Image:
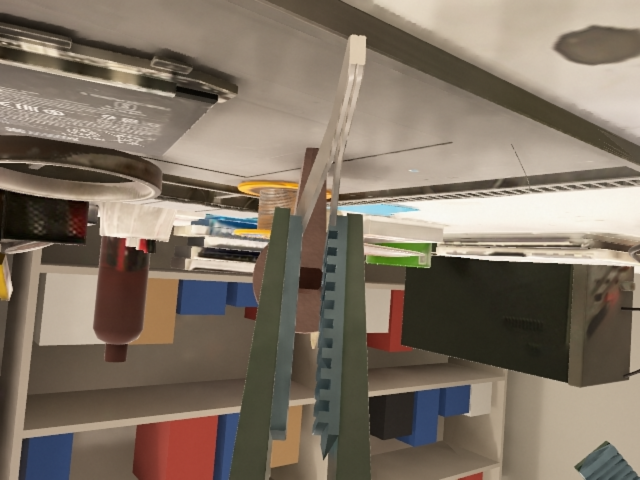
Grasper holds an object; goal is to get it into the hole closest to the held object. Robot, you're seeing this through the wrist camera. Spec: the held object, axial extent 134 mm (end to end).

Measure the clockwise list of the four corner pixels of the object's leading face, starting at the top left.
(274,284), (326,288), (326,290), (274,286)

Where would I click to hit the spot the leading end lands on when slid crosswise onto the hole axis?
(306,280)

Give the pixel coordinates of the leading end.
(300,287)

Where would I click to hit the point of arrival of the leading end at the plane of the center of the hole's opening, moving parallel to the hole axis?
(300,287)

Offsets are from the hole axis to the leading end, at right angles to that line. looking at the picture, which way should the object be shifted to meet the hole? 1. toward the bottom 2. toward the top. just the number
2

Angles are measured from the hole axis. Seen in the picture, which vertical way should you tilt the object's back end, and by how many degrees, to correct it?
Down, 16°

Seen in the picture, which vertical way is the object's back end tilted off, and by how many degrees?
Up, 16°

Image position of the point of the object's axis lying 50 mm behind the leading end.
(310,247)

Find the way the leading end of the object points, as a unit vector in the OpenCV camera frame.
[-0.09, 0.31, 0.95]

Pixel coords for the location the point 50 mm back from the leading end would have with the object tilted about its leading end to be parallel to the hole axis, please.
(308,296)

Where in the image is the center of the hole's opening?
(305,280)
